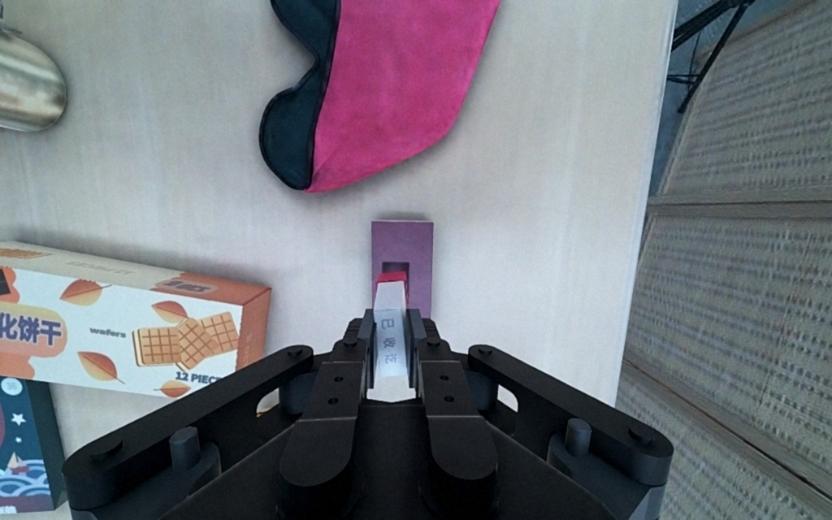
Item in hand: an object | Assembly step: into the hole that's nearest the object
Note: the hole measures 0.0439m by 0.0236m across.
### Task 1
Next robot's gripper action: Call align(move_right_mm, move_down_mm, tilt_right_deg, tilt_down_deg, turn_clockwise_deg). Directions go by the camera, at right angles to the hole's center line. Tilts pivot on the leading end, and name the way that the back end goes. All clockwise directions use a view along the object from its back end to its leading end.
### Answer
align(-0.1, 7.1, 1, 0, 6)

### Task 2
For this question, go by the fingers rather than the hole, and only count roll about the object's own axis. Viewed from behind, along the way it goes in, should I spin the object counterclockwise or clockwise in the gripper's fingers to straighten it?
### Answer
clockwise

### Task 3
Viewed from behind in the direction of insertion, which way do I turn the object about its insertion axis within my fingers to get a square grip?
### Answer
Clockwise
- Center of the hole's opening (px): (395, 287)
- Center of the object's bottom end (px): (394, 300)
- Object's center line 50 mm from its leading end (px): (391, 330)
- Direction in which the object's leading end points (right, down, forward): [-0.04, -0.17, 0.99]

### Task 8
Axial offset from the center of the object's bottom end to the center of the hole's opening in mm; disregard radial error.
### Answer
Can't tell exactly from nearly end-on: roughly 39 to 66 mm. A side view would settle it.
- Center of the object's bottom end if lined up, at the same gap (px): (394, 310)
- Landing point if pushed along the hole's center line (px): (395, 278)
